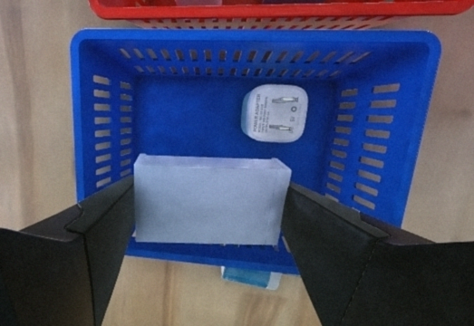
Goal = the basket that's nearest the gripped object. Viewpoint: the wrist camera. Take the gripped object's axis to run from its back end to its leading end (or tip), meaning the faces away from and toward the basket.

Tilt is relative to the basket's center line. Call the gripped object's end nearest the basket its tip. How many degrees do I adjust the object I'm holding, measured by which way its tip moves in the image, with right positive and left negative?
8°
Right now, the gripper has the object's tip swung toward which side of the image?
Left
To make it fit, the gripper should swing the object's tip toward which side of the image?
Right
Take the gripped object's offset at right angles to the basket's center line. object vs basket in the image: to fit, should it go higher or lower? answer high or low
high
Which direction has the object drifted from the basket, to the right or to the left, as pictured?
It has drifted to the left.
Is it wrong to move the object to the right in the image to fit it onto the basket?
No
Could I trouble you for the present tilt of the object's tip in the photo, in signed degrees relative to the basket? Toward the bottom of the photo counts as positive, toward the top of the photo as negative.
-7°
